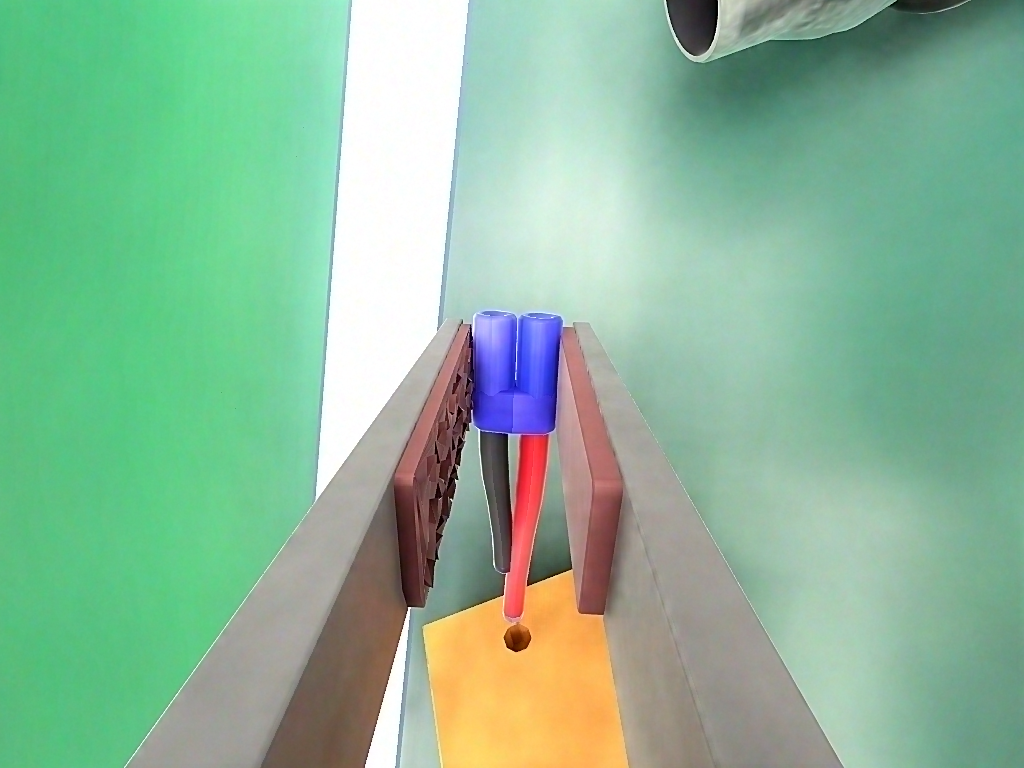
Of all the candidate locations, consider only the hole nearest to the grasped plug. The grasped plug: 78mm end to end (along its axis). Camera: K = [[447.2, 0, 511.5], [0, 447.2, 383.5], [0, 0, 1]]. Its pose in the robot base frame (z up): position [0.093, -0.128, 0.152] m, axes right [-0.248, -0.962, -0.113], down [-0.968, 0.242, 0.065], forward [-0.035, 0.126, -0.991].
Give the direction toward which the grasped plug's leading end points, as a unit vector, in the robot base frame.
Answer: [-0.92, 0.30, -0.25]
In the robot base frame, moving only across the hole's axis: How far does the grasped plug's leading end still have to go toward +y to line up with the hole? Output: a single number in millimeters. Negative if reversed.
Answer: 0.3
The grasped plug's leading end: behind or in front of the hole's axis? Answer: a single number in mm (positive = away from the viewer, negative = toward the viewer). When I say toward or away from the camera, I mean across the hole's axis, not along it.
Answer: -0.3
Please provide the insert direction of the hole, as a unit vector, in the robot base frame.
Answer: [-0.83, 0.12, -0.54]
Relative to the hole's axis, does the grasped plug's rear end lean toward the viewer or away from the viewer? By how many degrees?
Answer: 14 degrees away
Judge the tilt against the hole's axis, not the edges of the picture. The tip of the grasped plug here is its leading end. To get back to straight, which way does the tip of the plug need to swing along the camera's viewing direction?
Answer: Away from the camera
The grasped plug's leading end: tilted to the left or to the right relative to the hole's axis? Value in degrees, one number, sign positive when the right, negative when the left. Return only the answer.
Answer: -15
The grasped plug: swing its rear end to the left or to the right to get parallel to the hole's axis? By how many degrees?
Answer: 15 degrees left
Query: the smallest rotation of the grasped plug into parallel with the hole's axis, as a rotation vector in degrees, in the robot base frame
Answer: [-8, -17, 8]
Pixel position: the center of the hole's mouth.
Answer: (517, 637)
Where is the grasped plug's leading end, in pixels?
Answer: (512, 619)
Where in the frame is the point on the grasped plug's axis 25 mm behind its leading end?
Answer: (515, 537)
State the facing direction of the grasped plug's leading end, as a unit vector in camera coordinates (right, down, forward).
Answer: [-0.03, 0.95, 0.32]
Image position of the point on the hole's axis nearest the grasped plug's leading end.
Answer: (511, 618)
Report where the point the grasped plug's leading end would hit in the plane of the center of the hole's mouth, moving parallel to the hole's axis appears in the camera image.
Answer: (518, 638)
